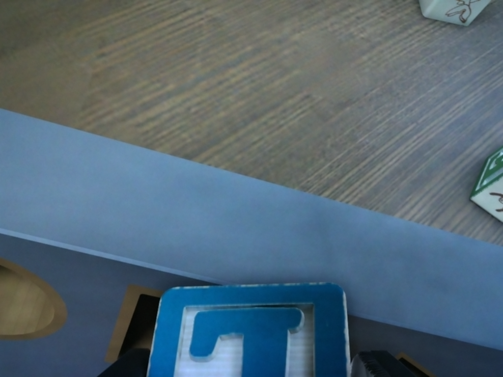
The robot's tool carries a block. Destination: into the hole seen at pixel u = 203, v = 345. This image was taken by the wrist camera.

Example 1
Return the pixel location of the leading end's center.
x=263, y=324
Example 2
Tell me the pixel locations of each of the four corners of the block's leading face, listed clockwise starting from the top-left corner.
x=163, y=286, x=342, y=280, x=348, y=356, x=203, y=357
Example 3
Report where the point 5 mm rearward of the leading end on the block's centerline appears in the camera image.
x=262, y=350
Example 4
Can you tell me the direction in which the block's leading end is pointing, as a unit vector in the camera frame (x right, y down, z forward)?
[0.06, -0.77, 0.63]
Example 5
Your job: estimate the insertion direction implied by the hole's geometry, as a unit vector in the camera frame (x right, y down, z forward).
[0.07, -0.75, 0.66]
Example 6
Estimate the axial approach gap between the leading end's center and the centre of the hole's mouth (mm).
2.2
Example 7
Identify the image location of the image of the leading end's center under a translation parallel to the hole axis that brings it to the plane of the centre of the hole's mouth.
x=264, y=313
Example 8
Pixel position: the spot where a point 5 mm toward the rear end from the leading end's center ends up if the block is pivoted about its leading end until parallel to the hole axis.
x=262, y=349
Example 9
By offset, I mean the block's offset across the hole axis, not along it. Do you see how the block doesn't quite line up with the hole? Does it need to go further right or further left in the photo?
It needs to go further left.
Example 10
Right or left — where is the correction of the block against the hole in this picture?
Left
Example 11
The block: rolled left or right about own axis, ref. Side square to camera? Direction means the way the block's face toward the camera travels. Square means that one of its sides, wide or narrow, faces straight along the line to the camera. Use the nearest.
left
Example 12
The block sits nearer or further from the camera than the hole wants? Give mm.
Nearer, 16.2 mm.
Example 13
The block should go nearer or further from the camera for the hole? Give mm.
Further, 16.2 mm.
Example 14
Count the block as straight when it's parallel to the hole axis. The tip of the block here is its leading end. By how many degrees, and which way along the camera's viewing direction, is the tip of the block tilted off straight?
2° toward the camera
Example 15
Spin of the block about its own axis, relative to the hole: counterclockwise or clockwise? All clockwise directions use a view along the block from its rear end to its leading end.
counterclockwise
